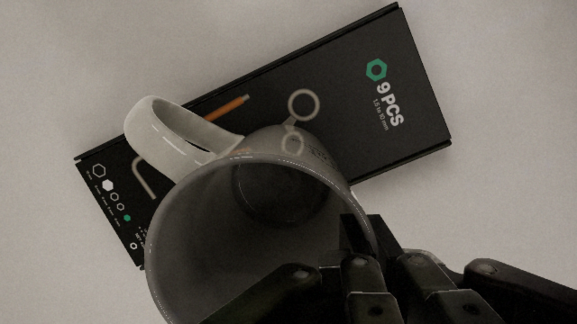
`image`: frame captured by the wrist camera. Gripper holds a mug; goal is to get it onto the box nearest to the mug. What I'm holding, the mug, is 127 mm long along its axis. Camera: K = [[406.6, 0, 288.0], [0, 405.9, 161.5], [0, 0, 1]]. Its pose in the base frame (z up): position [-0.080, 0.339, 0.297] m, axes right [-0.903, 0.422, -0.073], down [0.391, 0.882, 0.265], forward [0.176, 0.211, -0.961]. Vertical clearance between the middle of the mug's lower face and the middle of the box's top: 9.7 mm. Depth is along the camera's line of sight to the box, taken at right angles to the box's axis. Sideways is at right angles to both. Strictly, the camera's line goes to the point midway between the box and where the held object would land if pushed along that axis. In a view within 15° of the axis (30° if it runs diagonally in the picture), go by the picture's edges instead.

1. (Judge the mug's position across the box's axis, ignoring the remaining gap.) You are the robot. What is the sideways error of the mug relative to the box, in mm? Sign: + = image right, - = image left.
+23.4 mm

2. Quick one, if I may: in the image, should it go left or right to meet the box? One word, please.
left
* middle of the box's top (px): [254, 152]

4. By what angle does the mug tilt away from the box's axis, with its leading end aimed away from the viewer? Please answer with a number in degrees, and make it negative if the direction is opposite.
3

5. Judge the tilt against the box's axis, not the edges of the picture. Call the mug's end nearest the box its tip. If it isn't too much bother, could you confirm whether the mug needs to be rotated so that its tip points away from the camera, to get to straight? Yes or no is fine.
No

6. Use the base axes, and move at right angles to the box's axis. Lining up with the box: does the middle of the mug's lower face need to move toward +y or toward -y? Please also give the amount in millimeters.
-y, 21.0 mm

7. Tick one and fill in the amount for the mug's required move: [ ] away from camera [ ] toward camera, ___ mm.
Toward camera, 5.1 mm
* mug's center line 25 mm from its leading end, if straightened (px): [278, 189]
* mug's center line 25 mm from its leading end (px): [279, 187]
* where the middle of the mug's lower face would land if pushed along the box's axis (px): [283, 172]

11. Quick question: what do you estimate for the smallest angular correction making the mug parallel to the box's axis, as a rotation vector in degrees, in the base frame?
[-1, 3, 0]

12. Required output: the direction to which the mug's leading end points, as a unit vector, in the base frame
[0.05, 0.03, -1.00]
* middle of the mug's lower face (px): [281, 177]
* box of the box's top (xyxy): [72, 5, 452, 268]
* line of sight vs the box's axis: 17 deg
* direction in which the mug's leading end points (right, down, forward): [0.04, -0.22, 0.97]
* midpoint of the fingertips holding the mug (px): [359, 236]
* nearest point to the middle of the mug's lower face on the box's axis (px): [252, 155]
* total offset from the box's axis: 23.9 mm
